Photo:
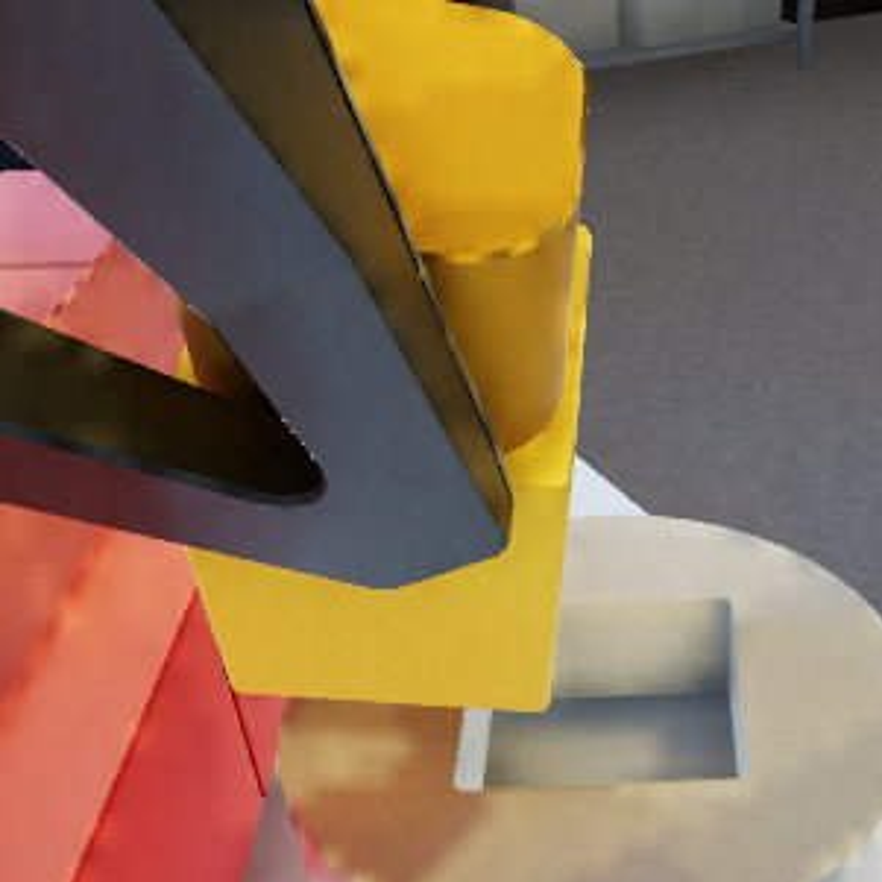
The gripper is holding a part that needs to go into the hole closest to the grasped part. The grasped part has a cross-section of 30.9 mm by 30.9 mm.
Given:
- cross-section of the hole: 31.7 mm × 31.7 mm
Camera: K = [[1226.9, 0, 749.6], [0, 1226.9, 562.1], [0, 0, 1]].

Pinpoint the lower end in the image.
x=413, y=576
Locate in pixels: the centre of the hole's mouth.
x=605, y=685
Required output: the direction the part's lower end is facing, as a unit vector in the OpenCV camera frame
[-0.18, 0.56, 0.81]
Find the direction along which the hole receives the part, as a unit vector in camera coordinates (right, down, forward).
[-0.02, 0.81, 0.59]
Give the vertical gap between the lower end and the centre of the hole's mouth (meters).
0.0173 m
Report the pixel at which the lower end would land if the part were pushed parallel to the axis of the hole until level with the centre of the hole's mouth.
x=433, y=697
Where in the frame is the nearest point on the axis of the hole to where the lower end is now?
x=598, y=565
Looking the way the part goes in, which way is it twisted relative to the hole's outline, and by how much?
Clockwise, 1.5°
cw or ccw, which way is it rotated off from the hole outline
cw
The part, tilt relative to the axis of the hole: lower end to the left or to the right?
Left
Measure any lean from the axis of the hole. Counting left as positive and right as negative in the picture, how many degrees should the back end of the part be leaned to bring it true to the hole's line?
4.7°
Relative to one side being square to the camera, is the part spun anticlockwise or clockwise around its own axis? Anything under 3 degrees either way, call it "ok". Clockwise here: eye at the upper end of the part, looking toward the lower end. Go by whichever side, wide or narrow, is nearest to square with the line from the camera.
Clockwise
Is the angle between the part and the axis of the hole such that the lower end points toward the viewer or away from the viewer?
Away
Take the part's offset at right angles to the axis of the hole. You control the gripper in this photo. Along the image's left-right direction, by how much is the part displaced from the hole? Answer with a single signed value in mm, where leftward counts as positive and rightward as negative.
+19.5 mm
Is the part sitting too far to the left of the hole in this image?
Yes
